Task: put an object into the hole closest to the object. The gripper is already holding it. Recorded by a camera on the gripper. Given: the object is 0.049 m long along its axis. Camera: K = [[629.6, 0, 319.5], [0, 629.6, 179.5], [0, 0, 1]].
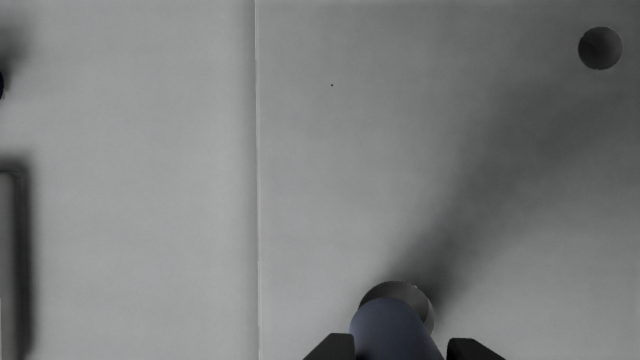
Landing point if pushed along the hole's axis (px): (385, 327)
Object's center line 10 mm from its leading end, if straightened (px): (387, 347)
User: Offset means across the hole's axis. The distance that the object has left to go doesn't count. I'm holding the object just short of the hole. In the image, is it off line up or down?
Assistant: down
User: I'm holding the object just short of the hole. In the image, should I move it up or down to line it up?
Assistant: up
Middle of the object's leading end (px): (386, 333)
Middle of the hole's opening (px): (395, 319)
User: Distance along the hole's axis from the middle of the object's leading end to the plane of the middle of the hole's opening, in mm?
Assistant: Can't tell exactly from nearly end-on: roughly 3 to 18 mm. A side view would settle it.
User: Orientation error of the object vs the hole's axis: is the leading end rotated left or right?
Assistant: Left
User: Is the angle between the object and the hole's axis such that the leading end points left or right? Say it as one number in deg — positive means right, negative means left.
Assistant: -4
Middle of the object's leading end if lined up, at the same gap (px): (396, 324)
